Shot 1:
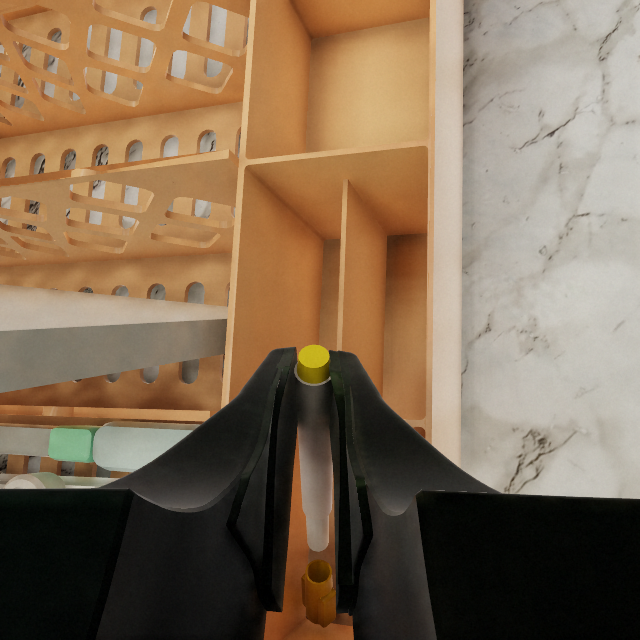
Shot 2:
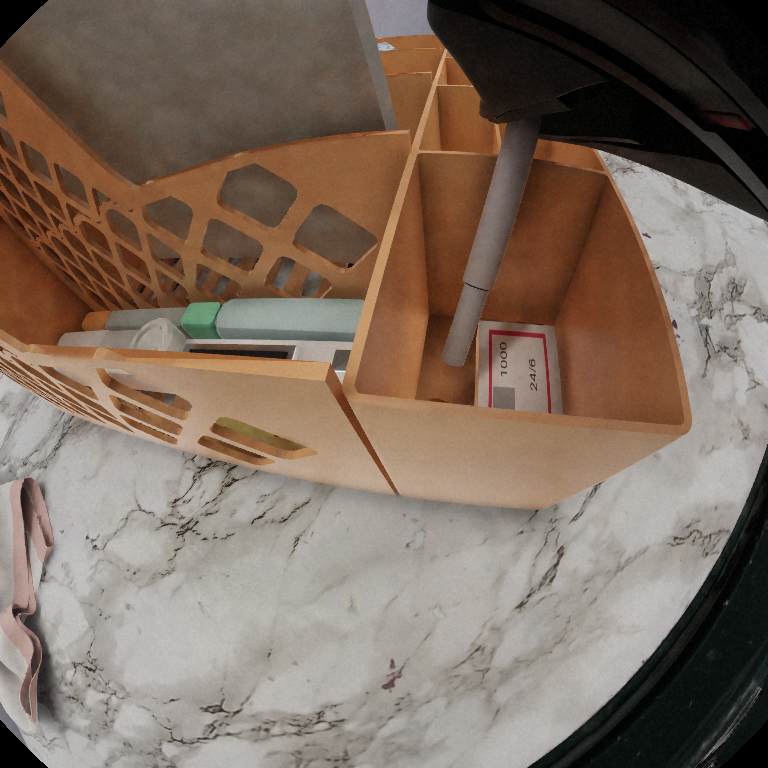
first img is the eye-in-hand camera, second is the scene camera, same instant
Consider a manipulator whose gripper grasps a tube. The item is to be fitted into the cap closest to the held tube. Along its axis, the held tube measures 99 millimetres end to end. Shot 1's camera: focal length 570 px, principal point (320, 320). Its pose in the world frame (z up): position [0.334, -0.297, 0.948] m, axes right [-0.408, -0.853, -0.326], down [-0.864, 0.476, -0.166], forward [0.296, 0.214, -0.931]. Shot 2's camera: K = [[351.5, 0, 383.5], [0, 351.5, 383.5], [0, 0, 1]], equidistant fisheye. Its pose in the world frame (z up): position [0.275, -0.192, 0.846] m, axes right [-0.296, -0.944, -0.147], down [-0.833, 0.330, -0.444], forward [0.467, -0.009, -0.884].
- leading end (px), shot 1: (318, 541)
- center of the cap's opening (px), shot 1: (318, 571)
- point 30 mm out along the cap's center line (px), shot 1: (318, 522)
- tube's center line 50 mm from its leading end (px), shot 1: (316, 466)
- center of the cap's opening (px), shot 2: (442, 404)
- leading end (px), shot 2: (452, 360)
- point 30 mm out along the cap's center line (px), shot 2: (469, 315)
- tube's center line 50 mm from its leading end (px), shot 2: (501, 207)
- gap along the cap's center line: 14.2 mm
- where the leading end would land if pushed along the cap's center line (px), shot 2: (440, 400)
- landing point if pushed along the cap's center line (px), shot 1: (318, 563)
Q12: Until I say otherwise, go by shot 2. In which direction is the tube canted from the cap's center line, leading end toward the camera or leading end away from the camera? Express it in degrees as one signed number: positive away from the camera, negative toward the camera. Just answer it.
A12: 9
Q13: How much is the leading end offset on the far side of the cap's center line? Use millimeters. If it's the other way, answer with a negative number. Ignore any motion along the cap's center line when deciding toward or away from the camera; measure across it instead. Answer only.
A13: 3.1
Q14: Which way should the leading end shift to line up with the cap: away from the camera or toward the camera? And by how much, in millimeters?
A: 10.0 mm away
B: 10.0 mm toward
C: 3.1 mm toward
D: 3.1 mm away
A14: C
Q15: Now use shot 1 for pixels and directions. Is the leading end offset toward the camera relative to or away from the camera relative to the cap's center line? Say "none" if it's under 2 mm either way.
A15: away
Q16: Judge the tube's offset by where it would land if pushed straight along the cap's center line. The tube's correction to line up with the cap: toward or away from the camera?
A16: Toward
